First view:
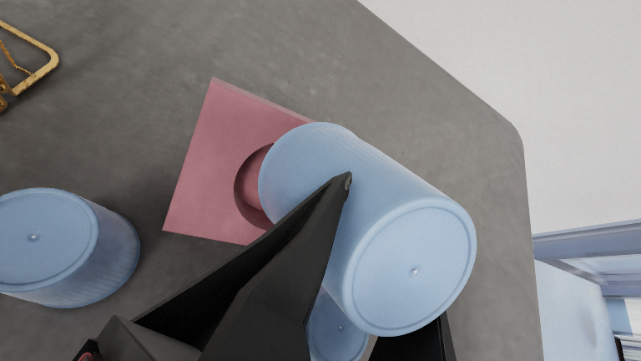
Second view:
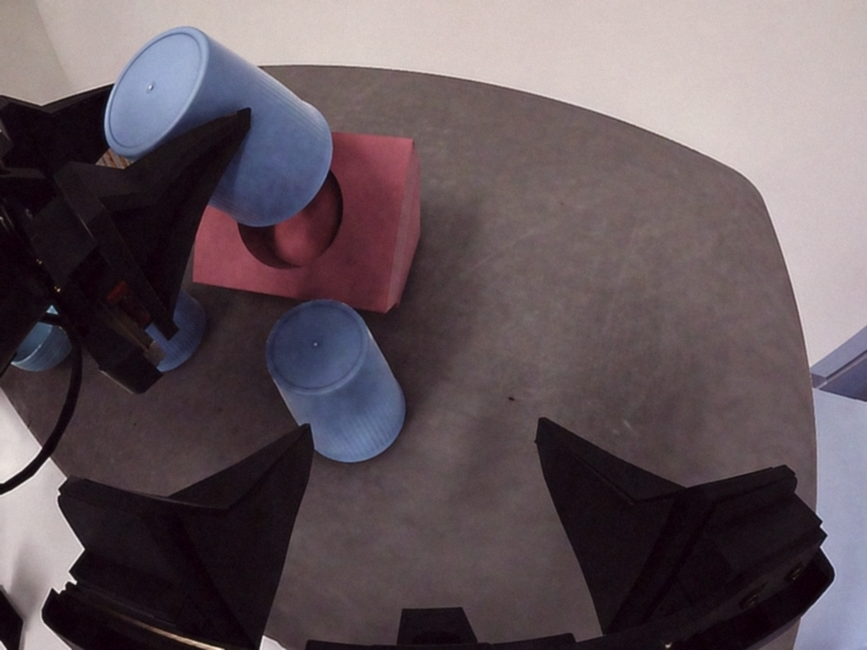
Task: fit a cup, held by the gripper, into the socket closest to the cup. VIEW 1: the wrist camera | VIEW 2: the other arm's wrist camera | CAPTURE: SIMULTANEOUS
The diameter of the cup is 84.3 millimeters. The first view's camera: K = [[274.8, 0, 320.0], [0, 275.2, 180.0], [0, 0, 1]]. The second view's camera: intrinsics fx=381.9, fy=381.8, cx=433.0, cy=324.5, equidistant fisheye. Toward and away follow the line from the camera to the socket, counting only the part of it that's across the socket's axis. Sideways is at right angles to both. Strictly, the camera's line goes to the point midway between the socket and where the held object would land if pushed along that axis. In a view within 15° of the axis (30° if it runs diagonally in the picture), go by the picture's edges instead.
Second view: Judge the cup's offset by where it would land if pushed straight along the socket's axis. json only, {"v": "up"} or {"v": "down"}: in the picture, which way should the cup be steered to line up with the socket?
{"v": "down"}
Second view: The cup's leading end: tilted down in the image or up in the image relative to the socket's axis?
down
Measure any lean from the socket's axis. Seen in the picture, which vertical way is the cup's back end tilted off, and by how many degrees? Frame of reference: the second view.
Up, 5.1°
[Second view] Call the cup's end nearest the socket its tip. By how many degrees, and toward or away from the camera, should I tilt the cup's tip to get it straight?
3.1 degrees, away from the camera.
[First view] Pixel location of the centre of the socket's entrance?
[285, 189]
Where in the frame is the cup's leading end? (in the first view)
[318, 182]
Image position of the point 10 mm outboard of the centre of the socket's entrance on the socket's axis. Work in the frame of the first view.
[287, 194]
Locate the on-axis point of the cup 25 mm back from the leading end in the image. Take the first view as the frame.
[330, 194]
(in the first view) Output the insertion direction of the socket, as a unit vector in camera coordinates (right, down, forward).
[-0.32, -0.39, 0.87]
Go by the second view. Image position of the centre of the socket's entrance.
[286, 210]
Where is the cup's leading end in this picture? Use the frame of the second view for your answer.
[268, 160]
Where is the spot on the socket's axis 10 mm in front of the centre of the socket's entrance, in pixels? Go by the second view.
[280, 209]
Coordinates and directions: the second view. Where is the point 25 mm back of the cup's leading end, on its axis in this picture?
[248, 147]
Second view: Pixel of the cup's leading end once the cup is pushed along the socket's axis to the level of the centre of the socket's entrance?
[296, 172]
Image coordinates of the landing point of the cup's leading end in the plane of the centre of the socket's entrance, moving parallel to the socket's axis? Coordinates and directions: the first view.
[301, 161]
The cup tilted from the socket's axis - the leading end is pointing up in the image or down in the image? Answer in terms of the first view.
down
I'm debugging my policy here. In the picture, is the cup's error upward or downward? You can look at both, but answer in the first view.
Upward
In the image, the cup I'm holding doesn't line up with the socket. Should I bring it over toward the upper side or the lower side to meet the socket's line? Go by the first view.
lower
